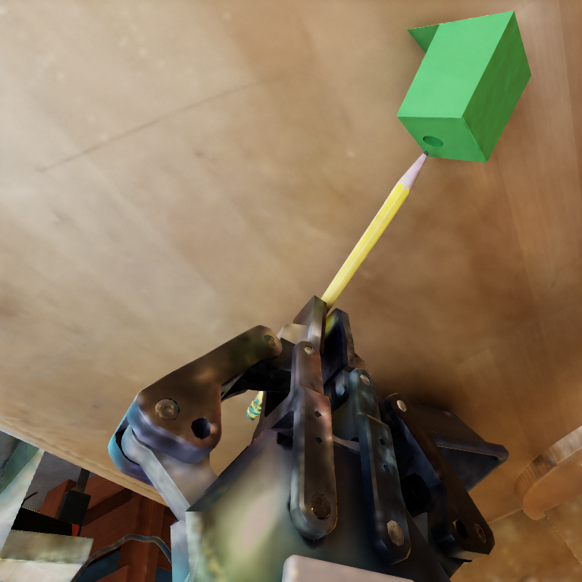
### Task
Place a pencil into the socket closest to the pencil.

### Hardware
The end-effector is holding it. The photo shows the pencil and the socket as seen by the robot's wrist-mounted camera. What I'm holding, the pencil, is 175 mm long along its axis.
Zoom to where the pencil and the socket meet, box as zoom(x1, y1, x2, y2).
zoom(380, 110, 480, 210)
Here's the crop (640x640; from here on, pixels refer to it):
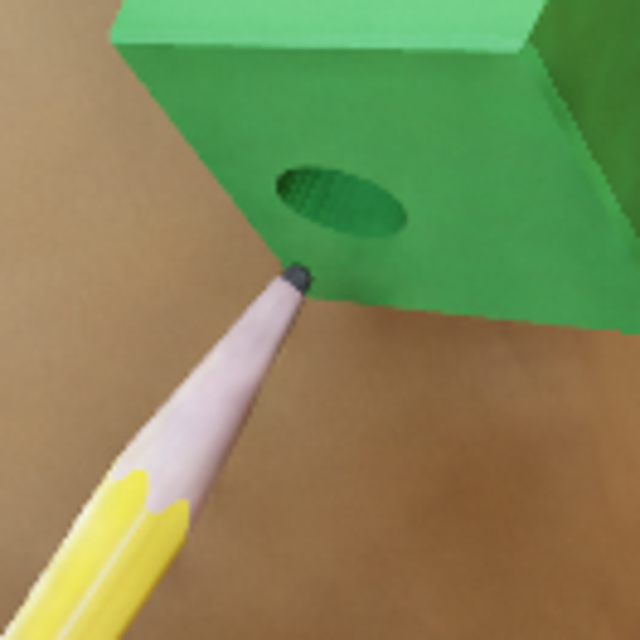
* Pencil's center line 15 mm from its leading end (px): [165, 471]

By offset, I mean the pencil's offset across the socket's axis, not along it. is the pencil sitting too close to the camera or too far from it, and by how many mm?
too far from the camera, 5.2 mm
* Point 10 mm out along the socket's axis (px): [268, 351]
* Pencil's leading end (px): [306, 265]
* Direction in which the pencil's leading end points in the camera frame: [0.48, -0.78, -0.41]
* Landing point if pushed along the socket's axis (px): [321, 233]

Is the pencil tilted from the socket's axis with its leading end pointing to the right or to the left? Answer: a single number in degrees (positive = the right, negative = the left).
9
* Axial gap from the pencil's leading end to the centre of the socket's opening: 2.2 mm

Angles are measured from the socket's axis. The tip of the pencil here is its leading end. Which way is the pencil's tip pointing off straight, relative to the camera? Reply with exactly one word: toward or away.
toward

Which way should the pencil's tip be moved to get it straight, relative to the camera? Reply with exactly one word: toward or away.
away
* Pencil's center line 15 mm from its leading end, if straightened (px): [201, 478]
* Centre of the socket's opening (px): [341, 202]
